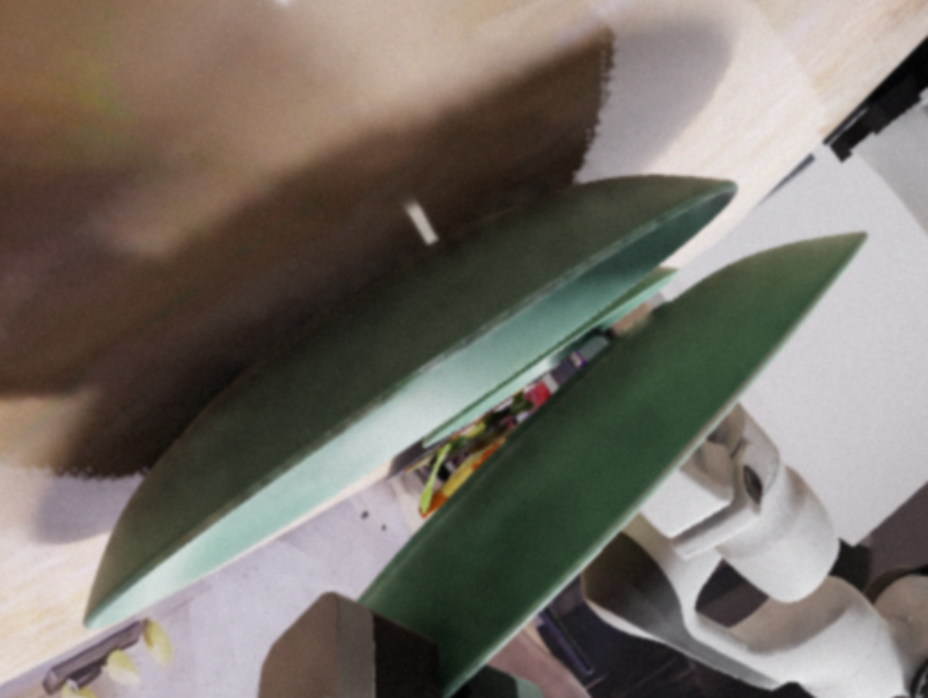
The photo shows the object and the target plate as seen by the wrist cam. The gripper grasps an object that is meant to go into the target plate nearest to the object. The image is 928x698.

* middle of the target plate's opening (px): (421, 420)
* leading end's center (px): (512, 486)
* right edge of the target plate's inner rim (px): (710, 219)
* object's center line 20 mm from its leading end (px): (577, 550)
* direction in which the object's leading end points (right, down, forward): [-0.68, -0.67, 0.31]
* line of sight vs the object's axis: 84 degrees
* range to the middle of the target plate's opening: 19.4 cm
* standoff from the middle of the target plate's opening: 23.7 mm
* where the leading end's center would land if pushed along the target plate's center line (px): (451, 396)
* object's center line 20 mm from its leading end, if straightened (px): (562, 560)

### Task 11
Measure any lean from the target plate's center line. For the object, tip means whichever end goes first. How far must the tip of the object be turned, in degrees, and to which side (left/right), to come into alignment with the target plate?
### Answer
11 degrees, right

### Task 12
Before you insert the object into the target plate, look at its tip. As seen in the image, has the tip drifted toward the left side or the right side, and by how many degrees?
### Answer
The left side, 11 degrees

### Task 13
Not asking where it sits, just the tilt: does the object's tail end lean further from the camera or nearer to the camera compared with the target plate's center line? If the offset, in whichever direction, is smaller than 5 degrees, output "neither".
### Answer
nearer

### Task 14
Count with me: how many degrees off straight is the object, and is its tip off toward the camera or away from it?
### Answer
11 degrees, away from the camera.

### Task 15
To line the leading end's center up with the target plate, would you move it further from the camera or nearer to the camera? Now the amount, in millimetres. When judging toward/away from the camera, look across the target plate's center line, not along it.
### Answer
Hard to tell from this view: probably between 2.0 mm further and 32.0 mm further. I'd look again from closer, or from another side.

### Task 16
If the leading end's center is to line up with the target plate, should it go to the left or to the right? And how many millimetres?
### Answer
left, 8.7 mm

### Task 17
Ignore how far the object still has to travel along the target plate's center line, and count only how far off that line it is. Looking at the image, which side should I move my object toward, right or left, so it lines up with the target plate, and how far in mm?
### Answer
Left, 8.7 mm
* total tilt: 15 degrees
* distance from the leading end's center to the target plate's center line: 14.2 mm
